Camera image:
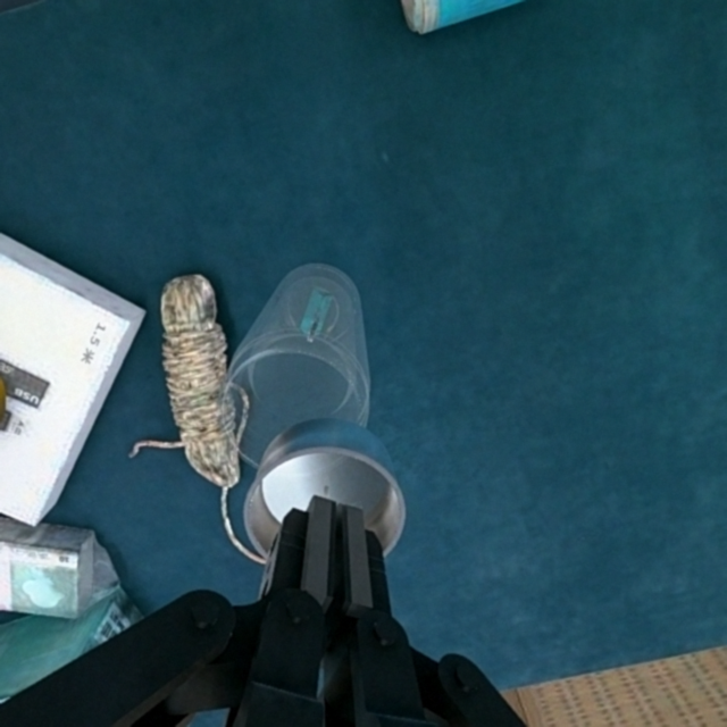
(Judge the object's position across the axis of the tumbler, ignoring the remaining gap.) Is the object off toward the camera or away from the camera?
away from the camera
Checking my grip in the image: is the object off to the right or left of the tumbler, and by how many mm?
Right, 16.0 mm
